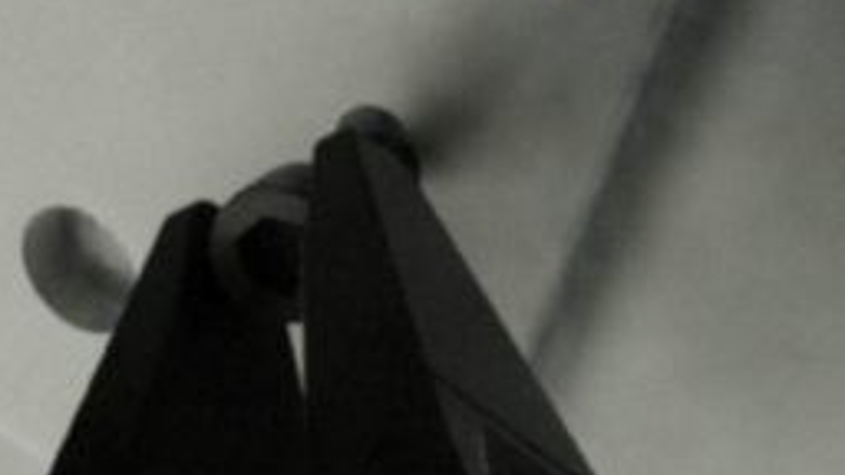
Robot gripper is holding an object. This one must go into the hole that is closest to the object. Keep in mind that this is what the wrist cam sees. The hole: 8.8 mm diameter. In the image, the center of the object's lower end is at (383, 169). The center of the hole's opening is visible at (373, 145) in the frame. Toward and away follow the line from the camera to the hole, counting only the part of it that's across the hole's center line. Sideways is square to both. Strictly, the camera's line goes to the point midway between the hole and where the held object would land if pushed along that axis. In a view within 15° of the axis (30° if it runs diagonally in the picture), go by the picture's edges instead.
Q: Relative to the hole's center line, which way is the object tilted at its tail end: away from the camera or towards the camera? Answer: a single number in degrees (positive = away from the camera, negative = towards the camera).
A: -13
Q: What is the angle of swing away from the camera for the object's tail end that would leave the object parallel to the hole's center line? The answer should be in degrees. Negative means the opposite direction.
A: +13
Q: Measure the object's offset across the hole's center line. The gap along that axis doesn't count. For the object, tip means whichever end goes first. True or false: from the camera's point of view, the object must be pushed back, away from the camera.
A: True
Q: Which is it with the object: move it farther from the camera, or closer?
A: Move it farther from the camera, 2 mm.
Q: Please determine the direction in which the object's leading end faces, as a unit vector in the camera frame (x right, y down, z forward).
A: [0.31, -0.24, 0.92]
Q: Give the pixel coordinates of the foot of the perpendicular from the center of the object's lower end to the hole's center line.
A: (358, 157)
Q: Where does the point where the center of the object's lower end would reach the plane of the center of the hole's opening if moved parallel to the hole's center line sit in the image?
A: (398, 157)
